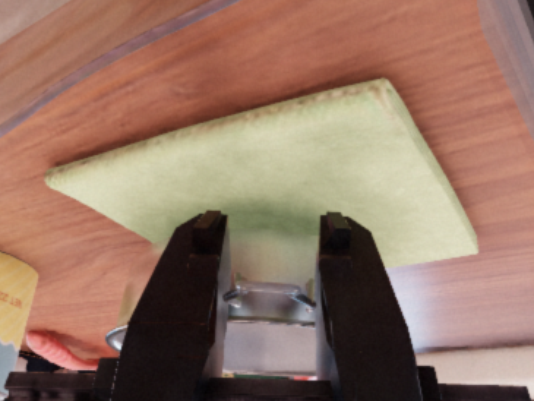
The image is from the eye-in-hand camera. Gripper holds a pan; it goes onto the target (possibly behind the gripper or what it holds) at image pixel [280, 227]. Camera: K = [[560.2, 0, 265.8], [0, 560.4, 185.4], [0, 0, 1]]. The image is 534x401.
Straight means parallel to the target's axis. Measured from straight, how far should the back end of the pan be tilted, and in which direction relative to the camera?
2°, toward the camera

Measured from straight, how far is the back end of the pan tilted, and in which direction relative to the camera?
2°, away from the camera

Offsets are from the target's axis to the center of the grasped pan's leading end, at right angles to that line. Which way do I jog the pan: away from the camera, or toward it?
toward

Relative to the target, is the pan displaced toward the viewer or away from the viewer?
Away from the viewer
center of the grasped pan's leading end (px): (260, 271)
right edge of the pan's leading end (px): (382, 277)
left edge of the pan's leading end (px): (138, 265)
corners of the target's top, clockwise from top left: (40, 187), (392, 95), (483, 260), (226, 291)
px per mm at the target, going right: 3.1
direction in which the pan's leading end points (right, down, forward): [0.05, -0.89, 0.44]
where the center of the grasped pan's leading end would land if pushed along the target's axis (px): (261, 254)
